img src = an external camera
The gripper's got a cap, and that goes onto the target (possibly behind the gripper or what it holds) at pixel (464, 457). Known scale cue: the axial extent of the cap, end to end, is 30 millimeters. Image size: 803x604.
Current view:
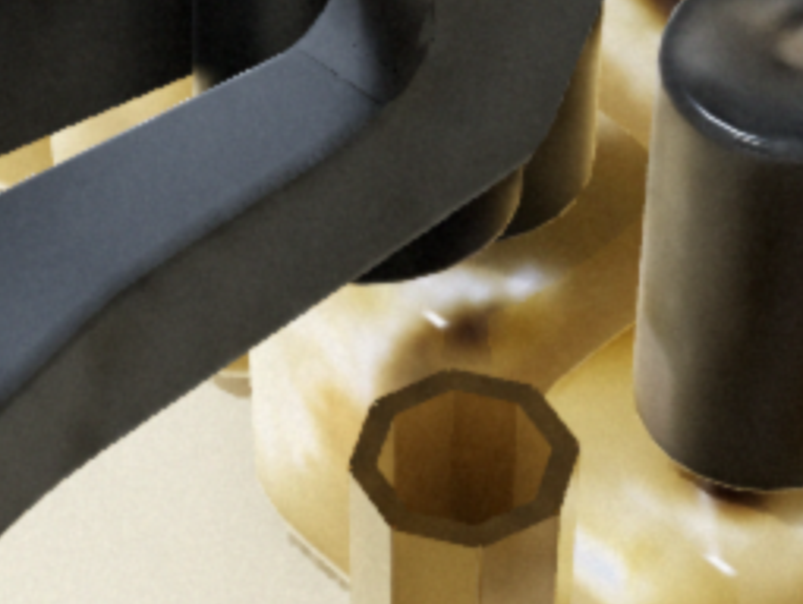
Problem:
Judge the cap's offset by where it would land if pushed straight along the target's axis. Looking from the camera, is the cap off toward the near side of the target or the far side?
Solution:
Far side

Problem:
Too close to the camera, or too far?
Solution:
Too far.

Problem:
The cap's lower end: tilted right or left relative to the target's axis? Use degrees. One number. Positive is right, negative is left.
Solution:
-2

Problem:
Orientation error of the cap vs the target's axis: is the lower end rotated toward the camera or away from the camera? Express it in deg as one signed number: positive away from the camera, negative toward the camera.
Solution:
-9

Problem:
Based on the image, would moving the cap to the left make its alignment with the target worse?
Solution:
Yes

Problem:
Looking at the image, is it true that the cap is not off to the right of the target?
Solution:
Yes

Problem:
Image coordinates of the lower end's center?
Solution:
[357, 191]

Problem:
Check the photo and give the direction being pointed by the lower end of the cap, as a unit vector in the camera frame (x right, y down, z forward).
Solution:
[0.00, 0.72, 0.70]

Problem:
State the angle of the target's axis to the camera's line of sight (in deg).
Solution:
39°

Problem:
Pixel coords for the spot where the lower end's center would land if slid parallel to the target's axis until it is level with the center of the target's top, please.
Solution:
[360, 407]

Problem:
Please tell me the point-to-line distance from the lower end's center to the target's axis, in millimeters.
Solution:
6.3 mm
